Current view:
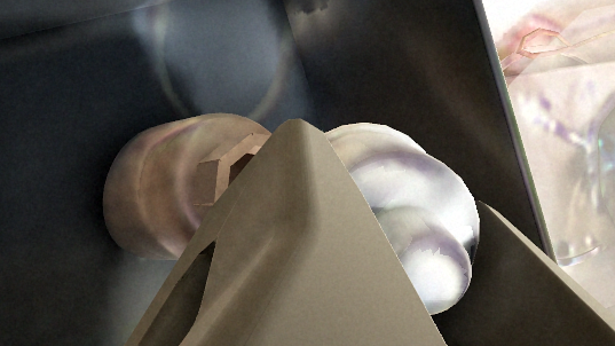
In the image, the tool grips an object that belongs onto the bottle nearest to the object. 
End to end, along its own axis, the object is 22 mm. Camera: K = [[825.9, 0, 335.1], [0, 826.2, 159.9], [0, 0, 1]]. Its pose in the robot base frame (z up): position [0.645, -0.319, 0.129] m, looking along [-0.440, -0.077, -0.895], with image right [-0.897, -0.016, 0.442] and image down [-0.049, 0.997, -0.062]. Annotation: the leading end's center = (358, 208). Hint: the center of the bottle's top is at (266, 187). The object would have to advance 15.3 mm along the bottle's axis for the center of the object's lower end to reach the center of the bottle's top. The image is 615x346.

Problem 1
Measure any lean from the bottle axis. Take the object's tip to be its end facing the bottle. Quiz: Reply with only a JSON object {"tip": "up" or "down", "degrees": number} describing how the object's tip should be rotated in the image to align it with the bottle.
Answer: {"tip": "down", "degrees": 14}
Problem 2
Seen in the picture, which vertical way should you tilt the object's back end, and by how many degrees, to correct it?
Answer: Up, 14°
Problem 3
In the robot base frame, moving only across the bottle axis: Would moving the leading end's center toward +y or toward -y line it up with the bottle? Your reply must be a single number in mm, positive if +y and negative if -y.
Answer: -2.3
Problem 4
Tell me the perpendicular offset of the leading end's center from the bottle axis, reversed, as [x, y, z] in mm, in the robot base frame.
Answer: [3.7, -2.3, 0.0]
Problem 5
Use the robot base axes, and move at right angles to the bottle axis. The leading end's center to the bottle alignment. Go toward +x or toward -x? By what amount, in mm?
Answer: +x, 3.7 mm
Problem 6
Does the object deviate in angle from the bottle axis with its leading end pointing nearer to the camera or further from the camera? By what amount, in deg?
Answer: Further, 13°
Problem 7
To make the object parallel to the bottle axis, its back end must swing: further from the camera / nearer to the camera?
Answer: Further
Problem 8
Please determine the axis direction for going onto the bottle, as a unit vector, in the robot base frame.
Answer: [0.00, 0.00, -1.00]
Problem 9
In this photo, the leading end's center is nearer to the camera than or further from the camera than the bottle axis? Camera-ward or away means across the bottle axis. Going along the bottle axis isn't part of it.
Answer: Further
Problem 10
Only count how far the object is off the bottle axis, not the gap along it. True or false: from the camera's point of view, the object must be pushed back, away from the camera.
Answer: False
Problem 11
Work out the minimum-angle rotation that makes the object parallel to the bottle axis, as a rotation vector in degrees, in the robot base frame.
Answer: [15, -12, 0]
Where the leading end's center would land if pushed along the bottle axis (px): (296, 209)
